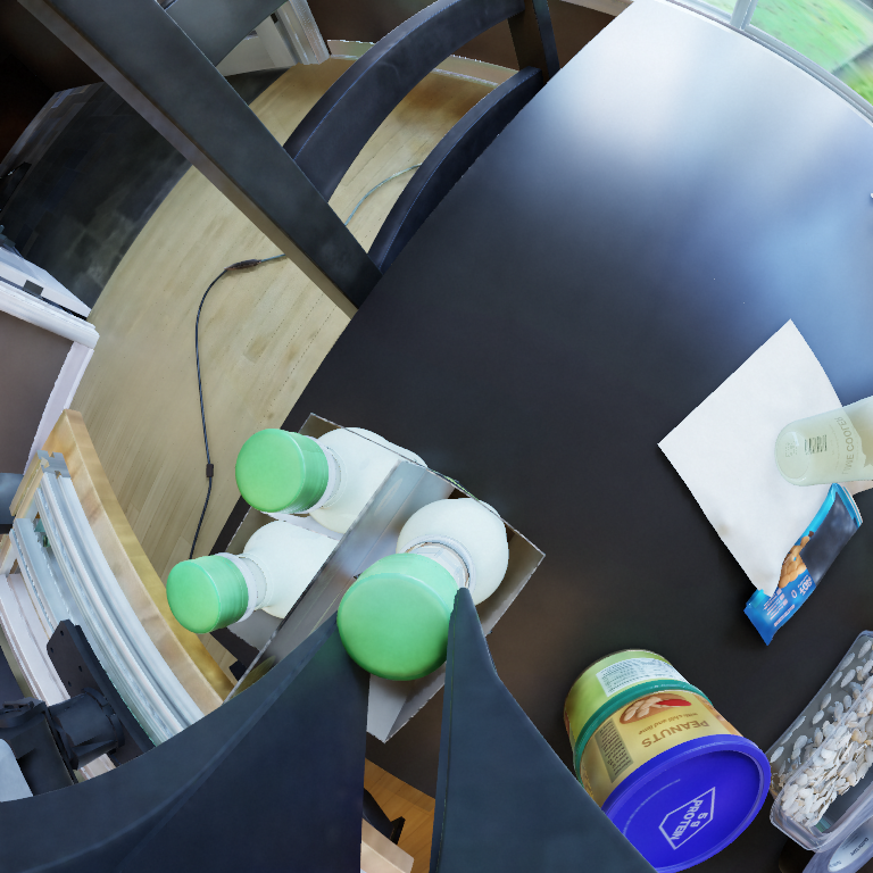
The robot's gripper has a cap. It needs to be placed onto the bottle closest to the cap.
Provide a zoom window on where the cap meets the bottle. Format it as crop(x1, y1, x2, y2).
crop(340, 480, 520, 660)
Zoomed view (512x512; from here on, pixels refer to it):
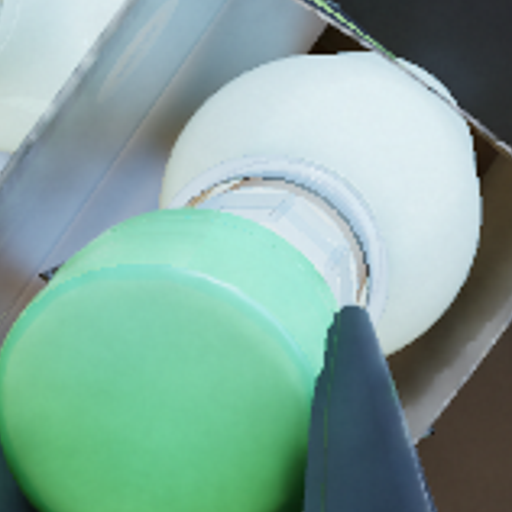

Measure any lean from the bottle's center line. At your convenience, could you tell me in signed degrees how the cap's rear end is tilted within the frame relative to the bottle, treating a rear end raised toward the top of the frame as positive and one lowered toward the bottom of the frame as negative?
-5°

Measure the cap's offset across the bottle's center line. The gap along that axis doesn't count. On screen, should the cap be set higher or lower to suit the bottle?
higher
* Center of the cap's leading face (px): [195, 353]
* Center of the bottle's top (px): [237, 308]
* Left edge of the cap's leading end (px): [47, 344]
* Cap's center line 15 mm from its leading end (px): [158, 418]
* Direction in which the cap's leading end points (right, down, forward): [0.11, 0.06, 0.99]
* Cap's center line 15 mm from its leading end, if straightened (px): [151, 402]
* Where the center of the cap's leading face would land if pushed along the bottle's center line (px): [226, 318]
